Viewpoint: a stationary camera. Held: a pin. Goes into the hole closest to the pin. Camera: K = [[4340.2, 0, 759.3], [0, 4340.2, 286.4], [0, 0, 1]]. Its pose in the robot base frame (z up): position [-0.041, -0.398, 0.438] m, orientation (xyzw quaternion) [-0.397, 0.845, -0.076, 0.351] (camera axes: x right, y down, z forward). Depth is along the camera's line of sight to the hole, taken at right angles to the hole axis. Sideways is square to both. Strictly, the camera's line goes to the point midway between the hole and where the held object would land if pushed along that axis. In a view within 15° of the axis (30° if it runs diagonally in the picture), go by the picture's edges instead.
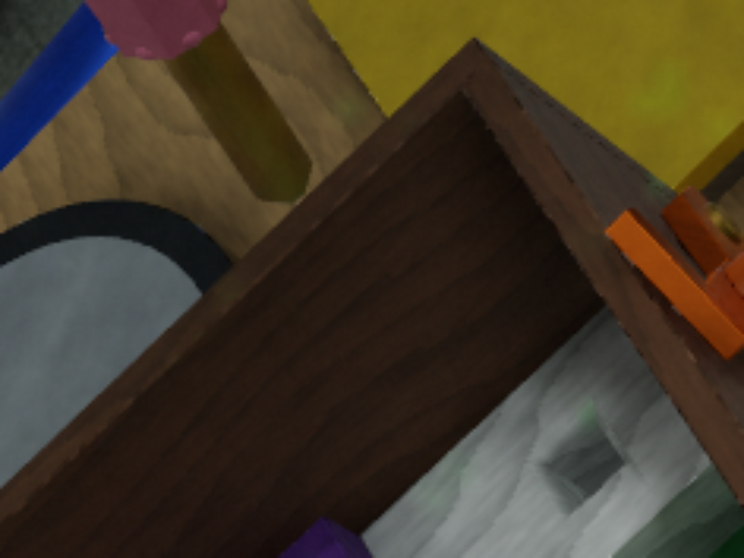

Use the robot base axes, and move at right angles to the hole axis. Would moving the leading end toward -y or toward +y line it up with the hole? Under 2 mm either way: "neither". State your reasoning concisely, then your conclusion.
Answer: Move toward the bottom of the picture ≈ 5.8 mm, along [-0.29, 0.96, 0.00]
Move further from the camera ≈ 0.6 mm, along [0.96, 0.29, 0.00]
y: 5.8 × 0.96 + 0.6 × 0.29 = 5.7 mm
So: +y

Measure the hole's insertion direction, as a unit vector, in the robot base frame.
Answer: [0.00, 0.00, -1.00]

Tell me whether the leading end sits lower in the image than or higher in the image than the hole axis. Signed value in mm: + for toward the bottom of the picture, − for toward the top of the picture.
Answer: -5.8

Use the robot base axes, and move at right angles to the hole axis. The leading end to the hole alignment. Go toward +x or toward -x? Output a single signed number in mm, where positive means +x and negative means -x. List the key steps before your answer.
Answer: Move toward the bottom of the picture ≈ 5.8 mm, along [-0.29, 0.96, 0.00]
Move further from the camera ≈ 0.6 mm, along [0.96, 0.29, 0.00]
x: 5.8 × -0.29 + 0.6 × 0.96 = -1.1 mm
So: -1.1

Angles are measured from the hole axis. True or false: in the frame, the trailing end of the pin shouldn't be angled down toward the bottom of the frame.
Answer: False

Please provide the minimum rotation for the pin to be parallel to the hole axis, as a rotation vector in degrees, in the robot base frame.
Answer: [-16, 6, 0]

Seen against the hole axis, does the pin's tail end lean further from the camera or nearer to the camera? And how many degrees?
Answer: Nearer, 10°

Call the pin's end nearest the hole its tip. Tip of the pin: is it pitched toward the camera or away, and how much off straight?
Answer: Away, 10°

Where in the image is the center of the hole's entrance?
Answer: x=578, y=460

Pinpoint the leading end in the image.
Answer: x=291, y=189

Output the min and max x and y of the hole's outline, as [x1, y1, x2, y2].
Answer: [532, 406, 625, 514]

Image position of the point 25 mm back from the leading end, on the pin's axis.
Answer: x=187, y=34

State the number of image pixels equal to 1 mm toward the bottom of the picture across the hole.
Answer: 10.1

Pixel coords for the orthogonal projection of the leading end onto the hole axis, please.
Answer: x=251, y=240

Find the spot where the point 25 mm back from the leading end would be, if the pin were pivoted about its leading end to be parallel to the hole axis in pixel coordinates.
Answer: x=113, y=66

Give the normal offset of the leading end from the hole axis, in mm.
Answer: 5.9 mm
